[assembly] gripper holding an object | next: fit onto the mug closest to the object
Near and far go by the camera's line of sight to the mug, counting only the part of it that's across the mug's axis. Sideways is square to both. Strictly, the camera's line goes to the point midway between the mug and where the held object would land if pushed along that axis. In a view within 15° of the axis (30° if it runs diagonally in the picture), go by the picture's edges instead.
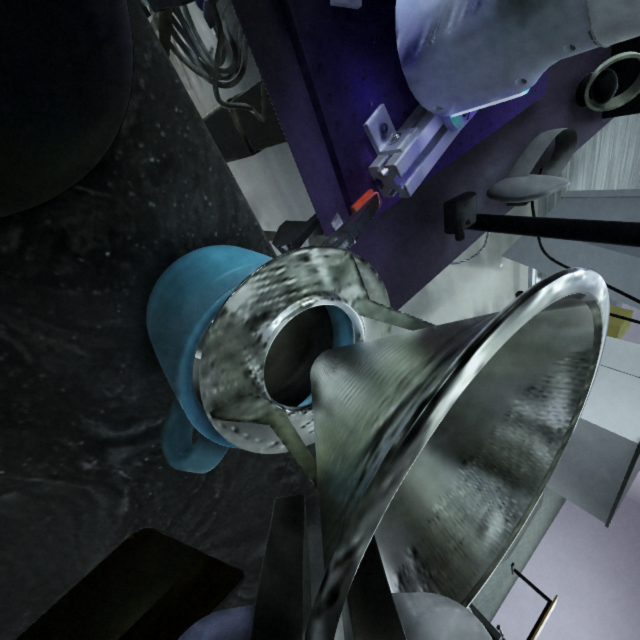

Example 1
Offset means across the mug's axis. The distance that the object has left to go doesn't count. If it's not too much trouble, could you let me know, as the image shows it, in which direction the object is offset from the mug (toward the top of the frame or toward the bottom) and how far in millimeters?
Toward the top of the frame, 11 mm
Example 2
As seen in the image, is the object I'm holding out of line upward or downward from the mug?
upward
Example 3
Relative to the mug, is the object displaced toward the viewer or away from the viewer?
Away from the viewer
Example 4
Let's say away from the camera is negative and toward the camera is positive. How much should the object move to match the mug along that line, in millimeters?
+9 mm
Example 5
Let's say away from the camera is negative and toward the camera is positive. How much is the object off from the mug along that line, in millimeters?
-9 mm
